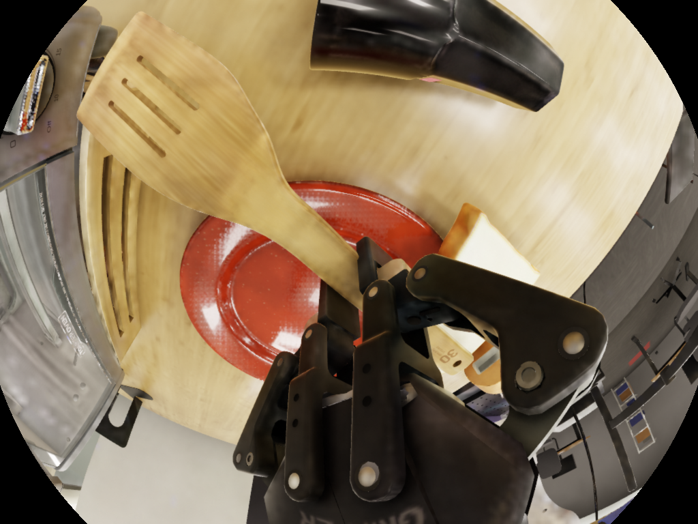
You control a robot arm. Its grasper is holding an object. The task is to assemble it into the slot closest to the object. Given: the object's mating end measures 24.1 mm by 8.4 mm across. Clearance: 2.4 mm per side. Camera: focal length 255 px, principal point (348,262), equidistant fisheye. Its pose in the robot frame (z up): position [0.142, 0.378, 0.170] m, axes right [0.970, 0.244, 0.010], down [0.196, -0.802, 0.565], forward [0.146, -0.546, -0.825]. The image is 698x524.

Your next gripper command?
Shift the object 0.016 m right and 0.013 m up in the image. Then slide it straight in.
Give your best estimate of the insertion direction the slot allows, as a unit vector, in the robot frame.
[0.84, -0.54, 0.00]
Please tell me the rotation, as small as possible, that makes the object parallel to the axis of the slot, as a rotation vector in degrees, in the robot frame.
[-1, -1, 0]
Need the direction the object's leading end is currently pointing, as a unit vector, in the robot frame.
[0.84, -0.55, -0.02]
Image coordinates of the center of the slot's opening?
(488,359)
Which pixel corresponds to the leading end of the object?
(463,365)
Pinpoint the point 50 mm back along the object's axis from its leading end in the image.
(436,343)
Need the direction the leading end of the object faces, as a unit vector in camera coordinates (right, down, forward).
[0.68, 0.59, 0.44]
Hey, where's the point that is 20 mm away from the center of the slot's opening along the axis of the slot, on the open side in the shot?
(481,351)
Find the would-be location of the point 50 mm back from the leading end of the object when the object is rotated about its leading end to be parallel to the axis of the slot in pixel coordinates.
(435,342)
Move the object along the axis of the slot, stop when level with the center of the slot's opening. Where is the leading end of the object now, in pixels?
(477,378)
